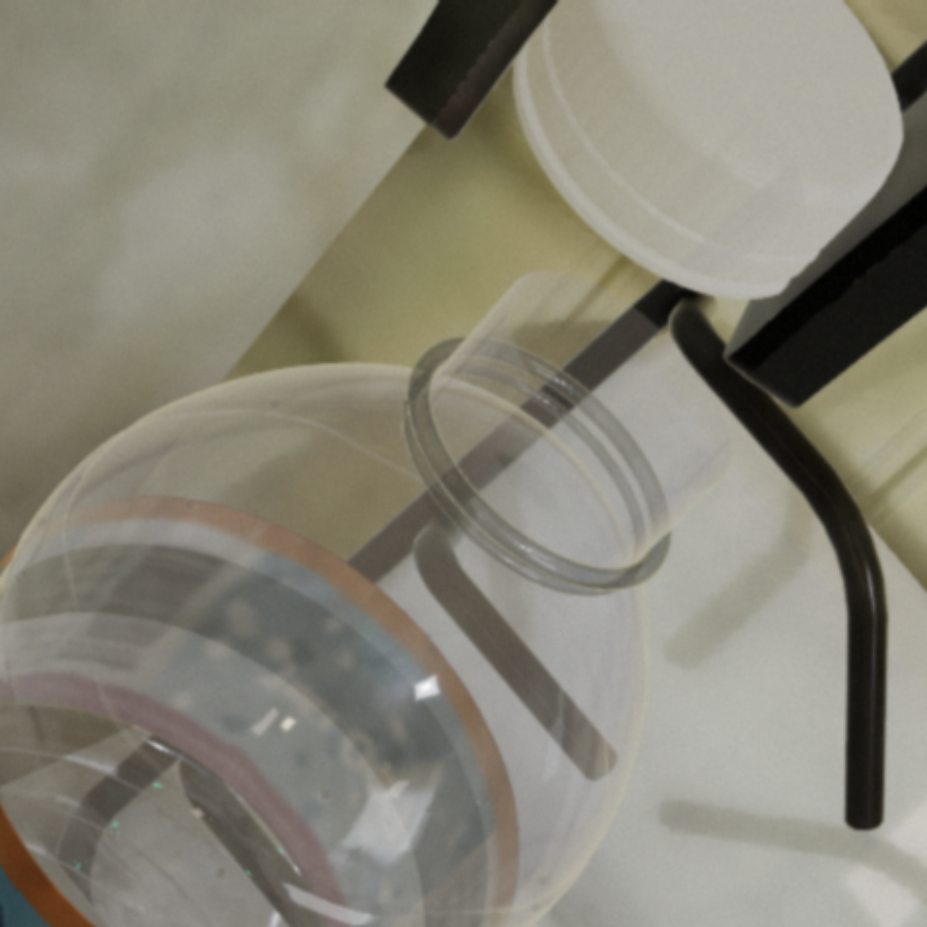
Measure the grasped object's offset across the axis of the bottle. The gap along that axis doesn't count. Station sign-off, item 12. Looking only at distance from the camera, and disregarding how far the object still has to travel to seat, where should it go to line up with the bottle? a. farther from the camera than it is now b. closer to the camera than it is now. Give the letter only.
a
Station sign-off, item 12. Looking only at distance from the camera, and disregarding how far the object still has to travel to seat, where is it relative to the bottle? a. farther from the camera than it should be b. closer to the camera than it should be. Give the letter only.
b
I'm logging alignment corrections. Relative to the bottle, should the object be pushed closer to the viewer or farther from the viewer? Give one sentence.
It should be pushed farther from the viewer.
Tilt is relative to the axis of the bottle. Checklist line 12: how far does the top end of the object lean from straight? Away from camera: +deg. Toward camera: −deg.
-15°
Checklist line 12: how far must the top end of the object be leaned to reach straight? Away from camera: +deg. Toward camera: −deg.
15°
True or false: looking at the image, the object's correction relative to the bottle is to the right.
True
